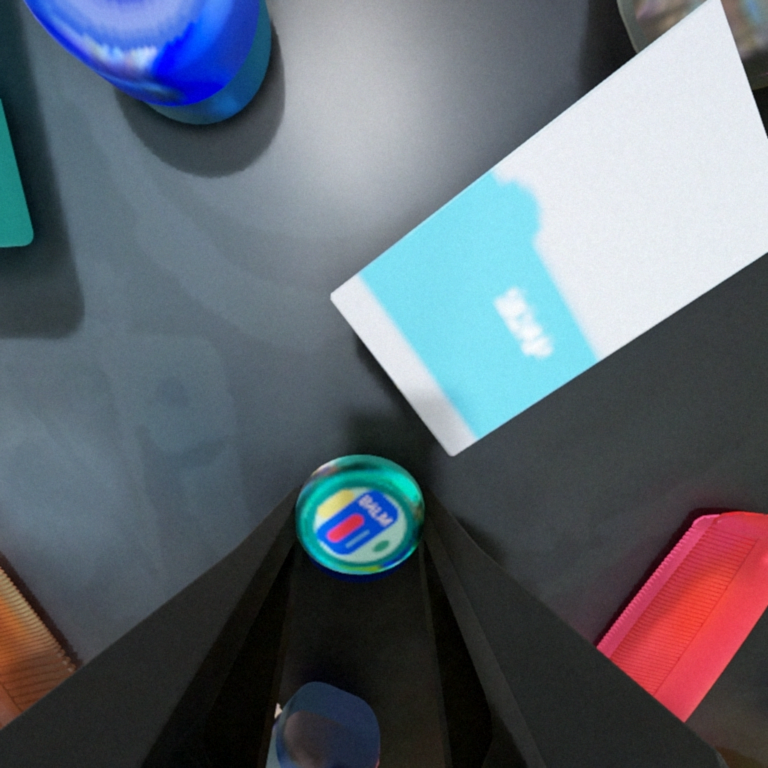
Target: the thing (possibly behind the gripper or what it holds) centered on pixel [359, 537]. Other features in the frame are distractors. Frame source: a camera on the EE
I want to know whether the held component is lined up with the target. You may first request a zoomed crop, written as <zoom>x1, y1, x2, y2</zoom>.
<zoom>230, 330, 500, 600</zoom>
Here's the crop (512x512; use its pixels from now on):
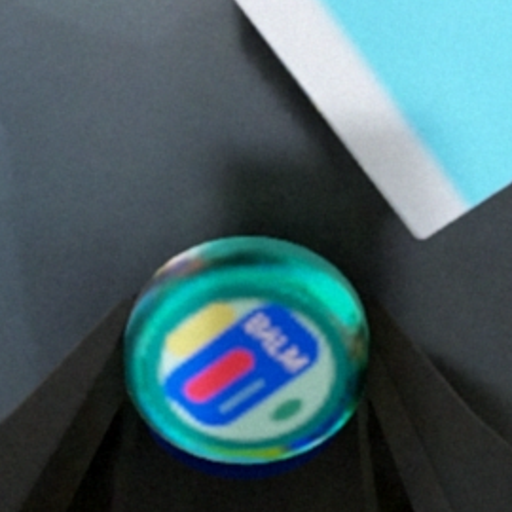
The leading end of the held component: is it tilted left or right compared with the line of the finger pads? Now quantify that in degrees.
0°
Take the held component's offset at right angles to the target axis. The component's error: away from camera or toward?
Toward the camera.
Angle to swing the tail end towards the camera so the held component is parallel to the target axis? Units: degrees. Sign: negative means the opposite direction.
2
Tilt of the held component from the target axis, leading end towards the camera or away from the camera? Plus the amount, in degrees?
towards, 2°
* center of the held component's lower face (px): [248, 341]
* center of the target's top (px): [245, 394]
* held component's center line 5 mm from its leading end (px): [247, 364]
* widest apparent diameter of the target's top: 214 px
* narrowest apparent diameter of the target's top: 177 px
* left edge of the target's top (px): [136, 390]
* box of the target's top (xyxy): [137, 300, 351, 479]
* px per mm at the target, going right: 6.2
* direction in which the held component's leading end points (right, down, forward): [-0.04, -0.33, 0.94]
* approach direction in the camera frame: [-0.03, -0.29, 0.96]
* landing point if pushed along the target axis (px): [249, 327]
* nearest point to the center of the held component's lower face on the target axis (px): [244, 410]
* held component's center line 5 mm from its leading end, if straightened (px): [247, 363]
